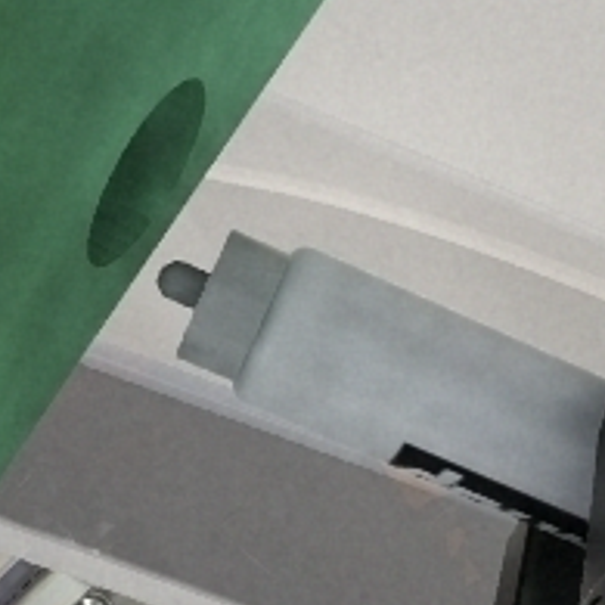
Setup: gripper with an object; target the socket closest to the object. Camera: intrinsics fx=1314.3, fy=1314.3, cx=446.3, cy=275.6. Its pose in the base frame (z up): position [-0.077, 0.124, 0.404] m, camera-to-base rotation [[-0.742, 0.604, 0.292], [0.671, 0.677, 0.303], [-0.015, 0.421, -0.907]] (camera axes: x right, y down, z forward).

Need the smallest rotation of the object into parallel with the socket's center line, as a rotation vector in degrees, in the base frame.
[11, 5, 0]

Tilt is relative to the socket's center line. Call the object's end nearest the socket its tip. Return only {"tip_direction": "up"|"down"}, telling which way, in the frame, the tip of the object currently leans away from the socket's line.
{"tip_direction": "down"}

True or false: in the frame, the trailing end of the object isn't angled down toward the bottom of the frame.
True
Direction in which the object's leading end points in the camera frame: [-0.90, -0.41, -0.14]

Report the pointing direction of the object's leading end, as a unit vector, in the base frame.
[0.38, -0.92, -0.03]

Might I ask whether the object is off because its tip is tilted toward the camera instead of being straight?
Yes

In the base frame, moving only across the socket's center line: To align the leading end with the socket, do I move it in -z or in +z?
+z

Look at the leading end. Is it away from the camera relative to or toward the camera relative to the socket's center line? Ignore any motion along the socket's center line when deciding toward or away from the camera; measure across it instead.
Away
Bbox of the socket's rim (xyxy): [87, 79, 205, 267]
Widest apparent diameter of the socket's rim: 214 px
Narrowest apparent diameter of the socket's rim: 62 px
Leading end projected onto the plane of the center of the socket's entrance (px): (128, 256)
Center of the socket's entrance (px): (148, 173)
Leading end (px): (158, 272)
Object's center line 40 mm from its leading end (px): (510, 426)
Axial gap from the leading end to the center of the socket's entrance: 4 mm
